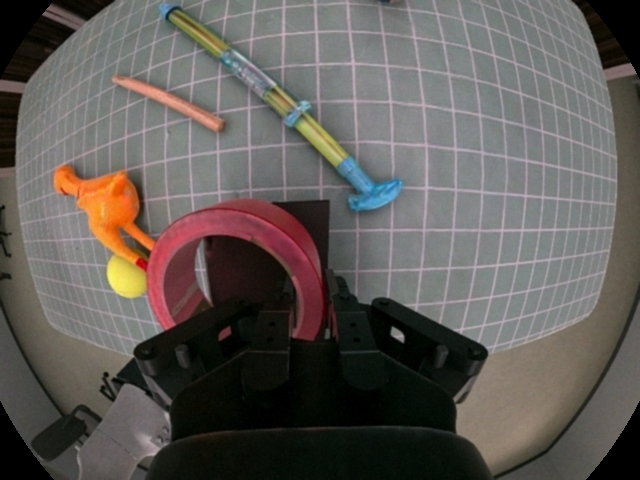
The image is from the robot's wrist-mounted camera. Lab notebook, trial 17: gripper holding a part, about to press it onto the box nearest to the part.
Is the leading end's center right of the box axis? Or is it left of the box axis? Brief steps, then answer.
Leading end at [246, 273], box at [262, 278]
Gap along the axis ≈ 13.3 mm
Pushed straight on, it lands at [251, 267]
Its miss has a component of 10.1 px left
Scale that way ≈ 1.26 px/mm
Offset = 10.1 / 1.26 = 8.0 mm
So: left
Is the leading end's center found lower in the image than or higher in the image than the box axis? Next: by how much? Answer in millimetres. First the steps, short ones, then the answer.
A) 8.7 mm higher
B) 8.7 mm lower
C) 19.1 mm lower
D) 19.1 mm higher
Leading end at [246, 273], box at [262, 278]
Gap along the axis ≈ 13.3 mm
Pushed straight on, it lands at [251, 267]
Its miss has a component of 10.8 px up in the image
Scale that way ≈ 1.24 px/mm
Offset = 10.8 / 1.24 = 8.7 mm
So: A
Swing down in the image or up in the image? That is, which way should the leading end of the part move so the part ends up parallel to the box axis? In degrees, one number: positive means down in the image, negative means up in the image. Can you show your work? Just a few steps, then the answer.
Leading end at [246, 273]
30 mm back along its center line: [235, 294]
If it were straight, that would be at [230, 292]
The difference has a component of 1.8 px down in the image
At about 1.52 px/mm, that's 1.8 / 1.52 = 1.2 mm
Its back end leans asin(1.2 / 30) = 2° that way, so its leading end points up in the image
So: 2
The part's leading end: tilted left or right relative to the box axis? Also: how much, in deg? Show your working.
Leading end at [246, 273]
30 mm back along its center line: [235, 294]
If it were straight, that would be at [230, 292]
The difference has a component of 4.5 px right
At about 1.53 px/mm, that's 4.5 / 1.53 = 2.9 mm
Its back end leans asin(2.9 / 30) = 6° that way, so its leading end points left
So: 6 degrees left
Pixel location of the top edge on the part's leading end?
[239, 198]
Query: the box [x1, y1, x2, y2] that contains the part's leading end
[180, 198, 320, 333]
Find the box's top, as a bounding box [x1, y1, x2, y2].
[199, 202, 330, 343]
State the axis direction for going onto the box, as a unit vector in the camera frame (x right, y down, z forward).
[0.04, -0.24, 0.97]
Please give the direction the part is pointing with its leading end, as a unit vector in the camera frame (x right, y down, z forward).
[-0.06, -0.28, 0.96]
